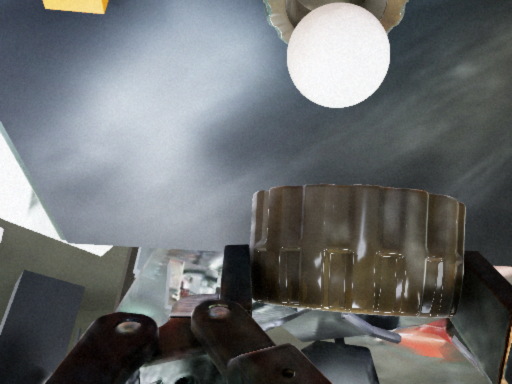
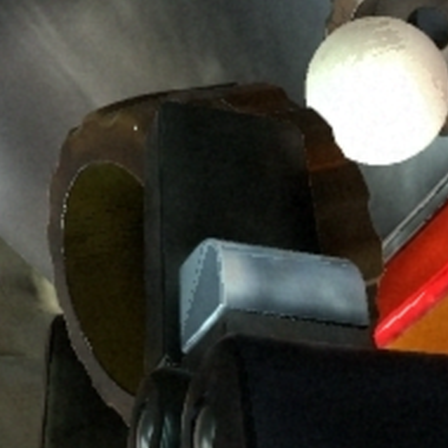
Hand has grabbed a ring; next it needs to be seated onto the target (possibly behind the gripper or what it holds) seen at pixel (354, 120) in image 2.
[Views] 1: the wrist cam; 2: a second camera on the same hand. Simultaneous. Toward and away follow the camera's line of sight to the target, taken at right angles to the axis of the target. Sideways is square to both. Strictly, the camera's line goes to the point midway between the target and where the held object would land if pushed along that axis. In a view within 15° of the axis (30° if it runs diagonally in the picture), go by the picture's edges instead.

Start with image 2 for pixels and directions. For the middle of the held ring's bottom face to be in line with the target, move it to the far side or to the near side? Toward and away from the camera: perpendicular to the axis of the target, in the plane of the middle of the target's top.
Near side
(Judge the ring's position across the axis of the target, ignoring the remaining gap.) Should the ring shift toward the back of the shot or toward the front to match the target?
Toward the front
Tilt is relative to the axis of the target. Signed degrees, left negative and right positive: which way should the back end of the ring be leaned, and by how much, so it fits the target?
+26°
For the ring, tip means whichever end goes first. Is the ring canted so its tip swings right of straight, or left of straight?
Right
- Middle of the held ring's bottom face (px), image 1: [355, 201]
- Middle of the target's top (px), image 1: [338, 91]
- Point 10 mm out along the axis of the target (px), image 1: [338, 112]
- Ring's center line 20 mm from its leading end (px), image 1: [352, 268]
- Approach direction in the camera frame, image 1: [0.08, -0.81, 0.57]
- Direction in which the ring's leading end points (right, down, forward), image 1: [0.07, -0.99, 0.16]
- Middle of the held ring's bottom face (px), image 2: [261, 243]
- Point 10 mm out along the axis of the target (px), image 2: [339, 139]
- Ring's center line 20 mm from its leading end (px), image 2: [175, 267]
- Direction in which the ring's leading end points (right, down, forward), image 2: [0.86, -0.13, 0.50]
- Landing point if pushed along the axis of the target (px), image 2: [347, 137]
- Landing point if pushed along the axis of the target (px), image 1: [352, 90]
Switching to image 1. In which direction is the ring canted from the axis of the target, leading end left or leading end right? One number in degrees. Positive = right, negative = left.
3
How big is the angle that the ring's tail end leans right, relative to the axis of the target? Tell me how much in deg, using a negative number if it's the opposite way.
-3
